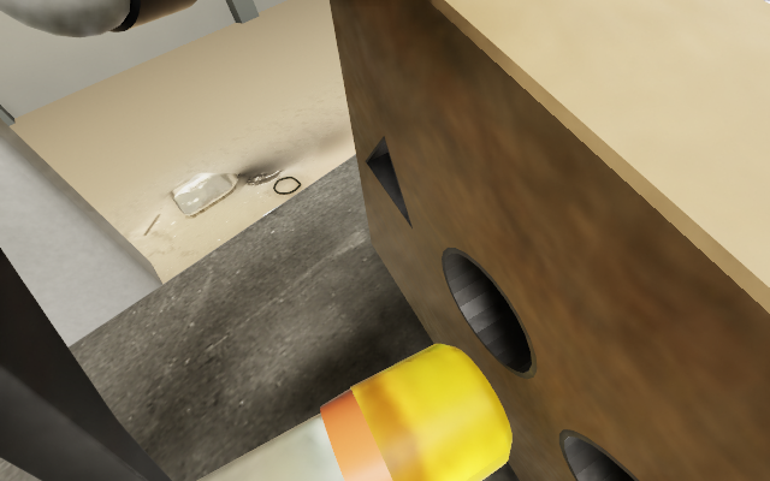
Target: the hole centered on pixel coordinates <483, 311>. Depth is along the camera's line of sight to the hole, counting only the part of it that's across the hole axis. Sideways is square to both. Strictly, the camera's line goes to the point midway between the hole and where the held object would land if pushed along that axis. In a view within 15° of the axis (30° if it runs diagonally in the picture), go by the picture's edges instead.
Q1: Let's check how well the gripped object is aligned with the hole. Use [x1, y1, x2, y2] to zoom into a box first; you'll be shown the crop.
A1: [330, 81, 730, 481]
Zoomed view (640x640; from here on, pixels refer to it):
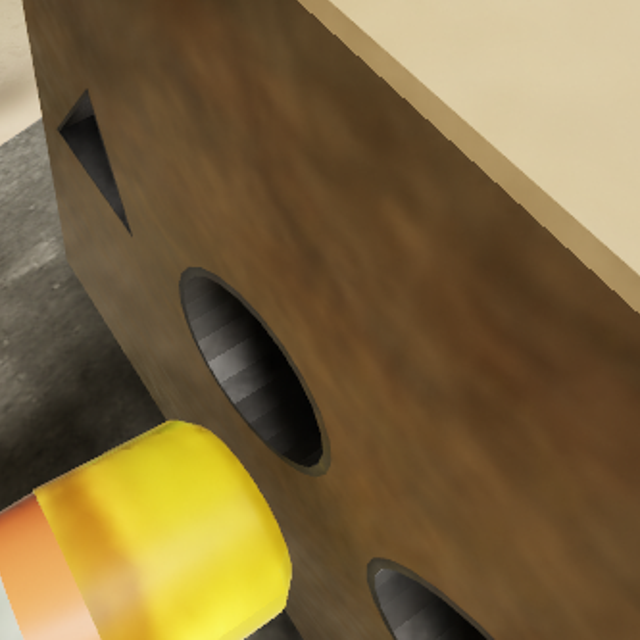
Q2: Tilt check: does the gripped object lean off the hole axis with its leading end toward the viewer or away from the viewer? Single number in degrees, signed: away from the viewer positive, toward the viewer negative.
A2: 5
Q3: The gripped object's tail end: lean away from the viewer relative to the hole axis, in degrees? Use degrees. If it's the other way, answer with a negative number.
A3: -5
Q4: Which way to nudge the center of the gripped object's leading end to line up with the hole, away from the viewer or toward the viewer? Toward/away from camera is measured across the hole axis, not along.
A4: Toward
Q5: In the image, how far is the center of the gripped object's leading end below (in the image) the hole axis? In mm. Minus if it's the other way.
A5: 13.9
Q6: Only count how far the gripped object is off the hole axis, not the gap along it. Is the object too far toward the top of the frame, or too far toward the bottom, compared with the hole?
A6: Too far toward the bottom
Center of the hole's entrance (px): [245, 369]
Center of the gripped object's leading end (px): [234, 500]
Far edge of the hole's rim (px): [224, 391]
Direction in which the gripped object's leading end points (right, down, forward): [0.89, -0.39, 0.26]
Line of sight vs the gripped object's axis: 73 deg
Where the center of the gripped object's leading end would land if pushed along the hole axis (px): [283, 468]
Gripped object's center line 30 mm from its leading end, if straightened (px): [53, 620]
